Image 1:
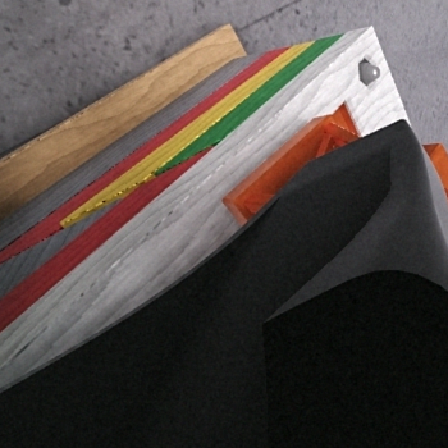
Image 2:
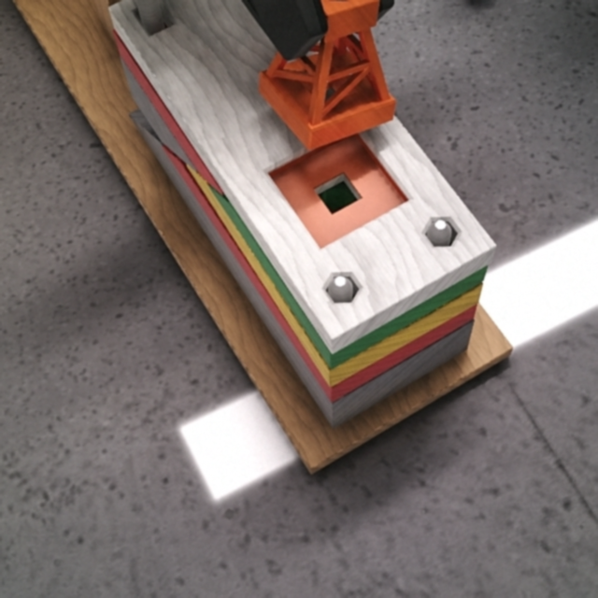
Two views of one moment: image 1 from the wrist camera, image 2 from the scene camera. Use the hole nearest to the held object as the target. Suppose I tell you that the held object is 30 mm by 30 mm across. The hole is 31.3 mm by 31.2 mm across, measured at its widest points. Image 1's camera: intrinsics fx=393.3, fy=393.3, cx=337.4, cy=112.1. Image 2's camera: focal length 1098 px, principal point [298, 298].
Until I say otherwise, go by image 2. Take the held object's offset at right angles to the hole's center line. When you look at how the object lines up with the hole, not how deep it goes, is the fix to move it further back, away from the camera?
No
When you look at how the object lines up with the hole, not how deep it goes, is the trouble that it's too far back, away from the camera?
Yes
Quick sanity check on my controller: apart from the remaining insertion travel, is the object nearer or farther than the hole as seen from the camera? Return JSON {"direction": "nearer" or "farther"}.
{"direction": "farther"}
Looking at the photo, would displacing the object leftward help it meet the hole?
No
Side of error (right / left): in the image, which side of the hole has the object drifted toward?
Left
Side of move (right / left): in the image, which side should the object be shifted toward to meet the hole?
Right
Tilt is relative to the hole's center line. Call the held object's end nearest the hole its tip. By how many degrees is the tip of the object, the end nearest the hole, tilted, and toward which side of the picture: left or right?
5.9° to the left
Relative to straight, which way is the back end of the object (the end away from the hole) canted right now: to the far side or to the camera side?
Far side
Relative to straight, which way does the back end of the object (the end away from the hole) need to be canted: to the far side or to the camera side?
Camera side
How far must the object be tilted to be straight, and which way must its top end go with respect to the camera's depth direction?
14.6 degrees, top end toward the camera
